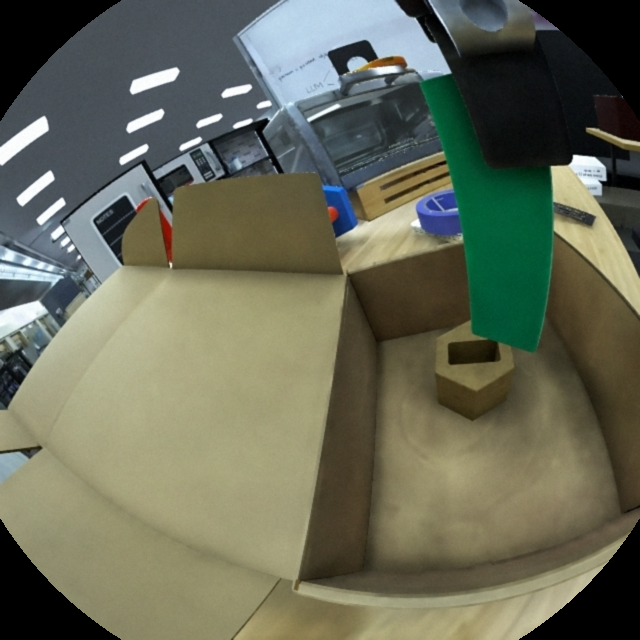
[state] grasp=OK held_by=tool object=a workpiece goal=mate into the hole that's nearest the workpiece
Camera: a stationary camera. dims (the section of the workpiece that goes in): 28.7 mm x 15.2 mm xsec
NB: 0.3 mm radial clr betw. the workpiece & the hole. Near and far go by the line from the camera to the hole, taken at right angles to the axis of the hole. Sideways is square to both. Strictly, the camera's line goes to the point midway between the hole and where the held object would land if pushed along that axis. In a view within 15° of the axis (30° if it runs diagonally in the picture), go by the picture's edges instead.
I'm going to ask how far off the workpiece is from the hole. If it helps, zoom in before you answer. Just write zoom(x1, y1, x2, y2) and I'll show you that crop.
zoom(260, 110, 640, 490)
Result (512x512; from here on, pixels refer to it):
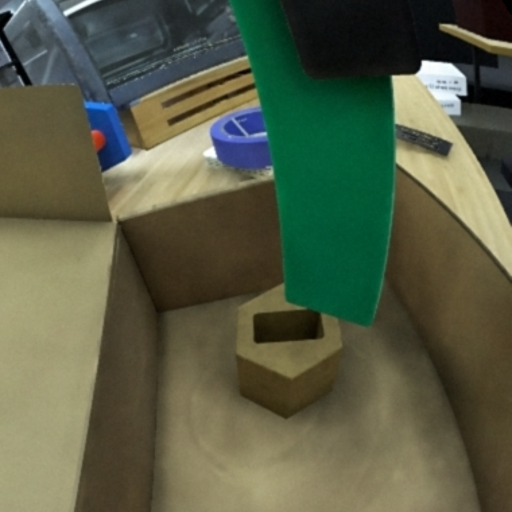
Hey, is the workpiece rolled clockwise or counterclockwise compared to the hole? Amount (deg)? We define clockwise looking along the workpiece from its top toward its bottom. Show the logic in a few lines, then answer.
Across its bottom, its midline runs from (291, 285) to (376, 309)
Matched to the hole, that would run from (288, 301) to (375, 292)
So it's rolled about 28° clockwise
=> Clockwise, 28°
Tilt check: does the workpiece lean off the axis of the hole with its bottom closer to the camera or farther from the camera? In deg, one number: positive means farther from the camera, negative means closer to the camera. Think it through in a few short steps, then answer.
If it were straight, the workpiece would be seen about 44° from end-on
It's seen about 45° from end-on
Its top leans 45 - 44 = 1° farther from the camera, so its bottom points closer to the camera
=> -1
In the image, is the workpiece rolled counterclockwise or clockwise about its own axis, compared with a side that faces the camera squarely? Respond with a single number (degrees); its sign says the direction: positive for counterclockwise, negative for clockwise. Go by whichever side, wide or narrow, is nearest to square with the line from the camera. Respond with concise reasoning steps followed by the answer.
Across its bottom, its midline runs from (291, 285) to (376, 309)
Square to the camera, that would run from (289, 292) to (377, 302)
So it's rolled about 12° clockwise
=> -12
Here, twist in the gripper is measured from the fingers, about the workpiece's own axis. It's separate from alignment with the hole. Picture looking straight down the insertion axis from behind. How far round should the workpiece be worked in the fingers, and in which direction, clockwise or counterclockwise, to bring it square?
15° counterclockwise
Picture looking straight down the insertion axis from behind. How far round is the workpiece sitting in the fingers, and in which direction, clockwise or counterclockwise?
15° clockwise
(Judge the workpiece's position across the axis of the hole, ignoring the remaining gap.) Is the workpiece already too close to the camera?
Yes
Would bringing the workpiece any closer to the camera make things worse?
Yes
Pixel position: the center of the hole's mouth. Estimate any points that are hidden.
(288, 325)
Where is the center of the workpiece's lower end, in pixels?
(333, 297)
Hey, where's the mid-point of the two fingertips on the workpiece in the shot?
(356, 60)
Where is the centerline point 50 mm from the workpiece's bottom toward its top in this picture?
(333, 133)
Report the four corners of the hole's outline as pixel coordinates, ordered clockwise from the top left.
(252, 313), (319, 307), (325, 338), (253, 343)
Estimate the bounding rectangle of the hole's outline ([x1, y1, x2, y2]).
[252, 307, 325, 343]
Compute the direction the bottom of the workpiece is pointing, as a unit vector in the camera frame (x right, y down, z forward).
[0.40, 0.73, 0.56]
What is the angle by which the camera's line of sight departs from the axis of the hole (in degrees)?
40°
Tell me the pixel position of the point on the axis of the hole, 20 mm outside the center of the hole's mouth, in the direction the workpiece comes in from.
(288, 289)
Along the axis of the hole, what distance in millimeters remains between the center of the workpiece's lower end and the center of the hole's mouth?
33.5 mm
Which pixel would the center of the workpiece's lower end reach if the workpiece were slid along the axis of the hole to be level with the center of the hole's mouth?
(323, 361)
